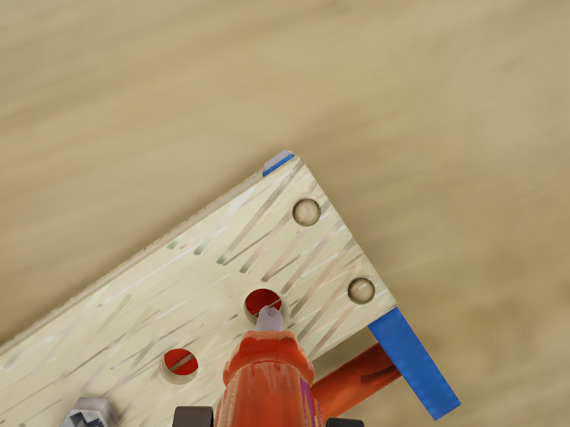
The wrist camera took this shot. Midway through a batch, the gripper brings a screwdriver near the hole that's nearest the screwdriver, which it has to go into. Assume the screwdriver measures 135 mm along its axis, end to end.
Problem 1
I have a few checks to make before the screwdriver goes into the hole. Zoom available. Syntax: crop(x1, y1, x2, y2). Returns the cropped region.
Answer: crop(220, 250, 320, 350)
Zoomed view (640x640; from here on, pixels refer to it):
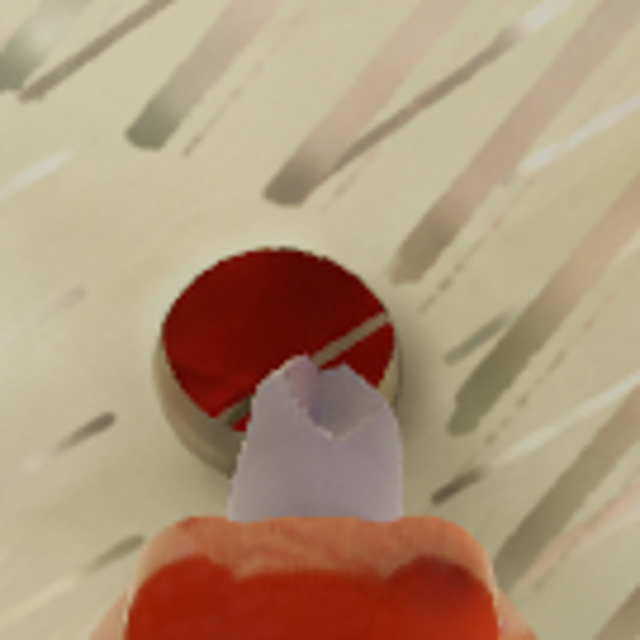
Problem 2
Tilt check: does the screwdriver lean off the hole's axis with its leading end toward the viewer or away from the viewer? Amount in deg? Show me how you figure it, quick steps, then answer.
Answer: Leading end at (314, 392)
30 mm back along its center line: (315, 563)
If it were straight, that would be at (315, 562)
The difference has a component of 0.7 px away from the viewer
At about 18.43 px/mm, that's 0.7 / 18.43 = 0.0 mm
Its back end leans asin(0.0 / 30) = 0° that way
Answer: 0 degrees
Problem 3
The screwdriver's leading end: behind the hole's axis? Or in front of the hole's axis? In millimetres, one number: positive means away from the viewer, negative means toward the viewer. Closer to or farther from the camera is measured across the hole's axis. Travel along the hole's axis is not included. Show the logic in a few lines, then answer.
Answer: Leading end at (314, 392), hole at (277, 367)
Gap along the axis ≈ 0.1 mm
Pushed straight in, it lands at (314, 392)
Its miss has a component of 24.3 px away from the viewer
Scale that way ≈ 16.06 px/mm
Offset = 24.3 / 16.06 = 1.5 mm
Answer: +1.5
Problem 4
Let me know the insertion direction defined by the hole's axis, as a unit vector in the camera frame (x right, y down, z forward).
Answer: [-0.03, -0.13, 0.99]
